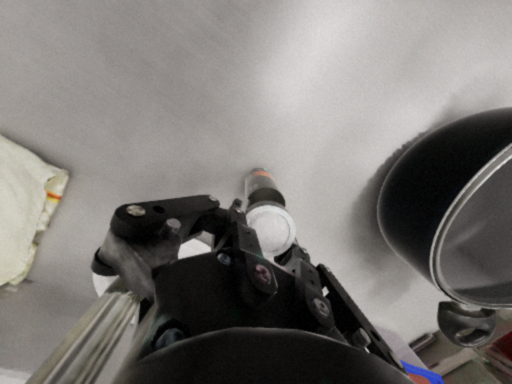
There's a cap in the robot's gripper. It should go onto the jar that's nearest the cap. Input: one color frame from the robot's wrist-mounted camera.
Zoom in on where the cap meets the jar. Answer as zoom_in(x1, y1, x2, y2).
zoom_in(210, 170, 310, 270)
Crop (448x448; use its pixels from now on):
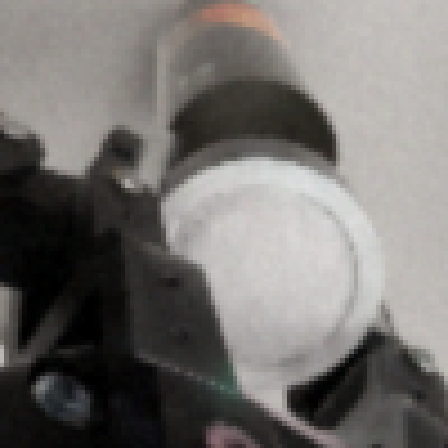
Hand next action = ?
Tilt the cap's rear end 8° to the far side, pivoting on its leading end. Move the cap 3.0 mm right and 1.9 mm to the far side. Then slide it straight on.
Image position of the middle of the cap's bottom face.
(253, 247)
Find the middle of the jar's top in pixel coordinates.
(248, 163)
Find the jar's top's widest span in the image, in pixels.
180
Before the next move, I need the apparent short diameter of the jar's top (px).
161
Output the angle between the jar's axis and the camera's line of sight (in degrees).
26
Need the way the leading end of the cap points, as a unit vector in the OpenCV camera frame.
[0.01, -0.22, 0.97]
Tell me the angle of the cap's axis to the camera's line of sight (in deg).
24
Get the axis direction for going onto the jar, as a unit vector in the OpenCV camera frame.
[-0.06, -0.35, 0.94]
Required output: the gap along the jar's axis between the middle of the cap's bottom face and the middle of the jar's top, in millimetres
36.8
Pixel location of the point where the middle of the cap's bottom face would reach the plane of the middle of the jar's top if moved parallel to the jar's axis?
(234, 159)
